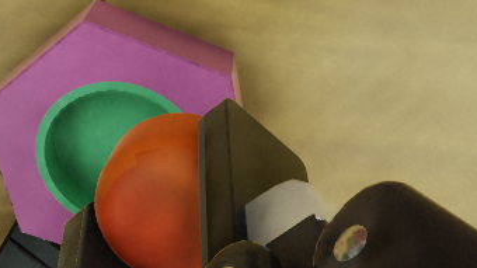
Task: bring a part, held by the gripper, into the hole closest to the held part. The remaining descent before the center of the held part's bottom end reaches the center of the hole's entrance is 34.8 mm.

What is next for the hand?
Tilt the part's tail end 4° right, pivoting on its leading end. Move the part 15 mm left and 19 mm farther from the camera. Then slide it straight in.
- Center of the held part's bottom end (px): [186, 184]
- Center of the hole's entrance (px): [119, 160]
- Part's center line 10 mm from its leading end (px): [177, 211]
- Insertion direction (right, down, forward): [0.02, -0.52, 0.85]
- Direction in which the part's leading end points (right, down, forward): [0.09, -0.50, 0.86]
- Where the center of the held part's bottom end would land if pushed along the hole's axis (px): [199, 107]
